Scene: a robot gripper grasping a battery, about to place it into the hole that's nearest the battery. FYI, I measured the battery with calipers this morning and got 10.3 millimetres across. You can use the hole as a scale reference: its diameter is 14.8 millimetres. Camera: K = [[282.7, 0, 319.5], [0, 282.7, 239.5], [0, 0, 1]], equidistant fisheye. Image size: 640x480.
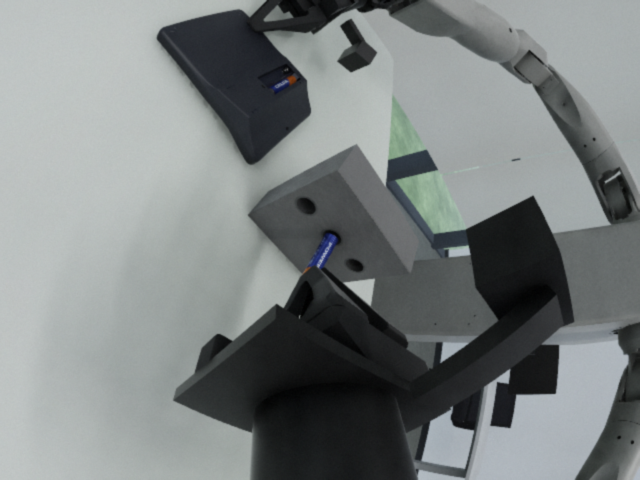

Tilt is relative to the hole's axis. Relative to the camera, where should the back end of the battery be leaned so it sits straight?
Toward the camera
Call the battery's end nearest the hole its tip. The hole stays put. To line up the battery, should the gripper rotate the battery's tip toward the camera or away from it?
Rotate the tip 19° away from the camera.
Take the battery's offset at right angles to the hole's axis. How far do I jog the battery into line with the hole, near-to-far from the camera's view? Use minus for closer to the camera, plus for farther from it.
+6 mm
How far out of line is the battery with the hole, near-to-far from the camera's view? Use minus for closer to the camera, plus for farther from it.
-6 mm
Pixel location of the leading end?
(332, 236)
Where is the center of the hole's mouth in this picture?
(331, 237)
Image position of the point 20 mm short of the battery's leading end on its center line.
(319, 259)
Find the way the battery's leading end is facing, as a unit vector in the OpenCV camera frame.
[0.47, -0.83, 0.31]
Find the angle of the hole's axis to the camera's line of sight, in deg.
51 degrees
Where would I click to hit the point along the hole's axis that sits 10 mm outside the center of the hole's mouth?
(326, 247)
